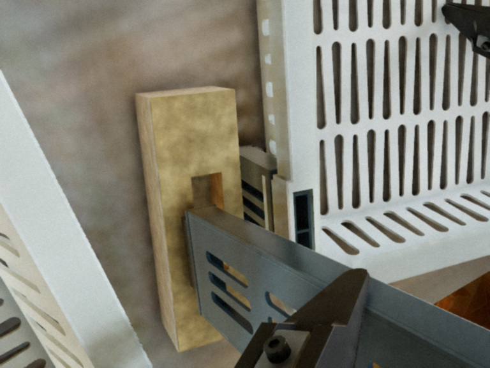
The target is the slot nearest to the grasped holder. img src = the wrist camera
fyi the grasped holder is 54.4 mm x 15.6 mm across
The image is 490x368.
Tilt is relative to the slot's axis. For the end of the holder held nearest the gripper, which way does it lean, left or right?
right

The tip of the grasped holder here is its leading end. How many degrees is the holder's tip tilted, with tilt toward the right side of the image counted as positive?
-3.3°

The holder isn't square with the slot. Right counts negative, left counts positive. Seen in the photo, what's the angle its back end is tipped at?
-3.3°

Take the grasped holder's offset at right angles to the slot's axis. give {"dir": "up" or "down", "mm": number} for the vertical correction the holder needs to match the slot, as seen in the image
{"dir": "up", "mm": 12}

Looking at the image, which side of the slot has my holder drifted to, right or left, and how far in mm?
Left, 11 mm

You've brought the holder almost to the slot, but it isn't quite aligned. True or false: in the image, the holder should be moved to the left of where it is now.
False

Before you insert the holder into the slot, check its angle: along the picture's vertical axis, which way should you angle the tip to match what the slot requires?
Up

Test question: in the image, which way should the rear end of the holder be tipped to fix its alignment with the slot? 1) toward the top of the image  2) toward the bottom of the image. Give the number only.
2

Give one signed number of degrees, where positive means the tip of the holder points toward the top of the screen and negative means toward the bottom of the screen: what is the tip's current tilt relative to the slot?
-4.2
